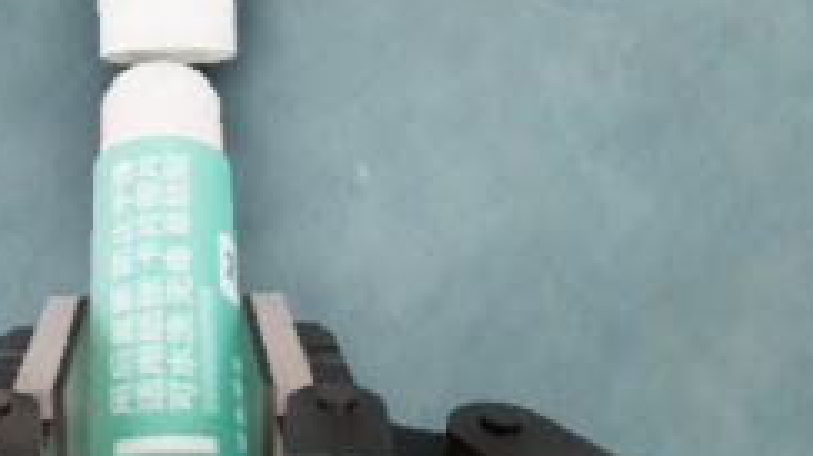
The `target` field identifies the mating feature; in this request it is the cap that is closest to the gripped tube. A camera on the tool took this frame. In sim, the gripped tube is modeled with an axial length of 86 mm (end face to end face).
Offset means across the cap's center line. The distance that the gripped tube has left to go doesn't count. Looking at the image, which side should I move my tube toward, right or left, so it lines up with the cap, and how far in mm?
Right, 1.5 mm
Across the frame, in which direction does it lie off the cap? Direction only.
left
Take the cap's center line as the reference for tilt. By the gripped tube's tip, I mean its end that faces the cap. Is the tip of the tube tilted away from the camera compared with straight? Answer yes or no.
yes
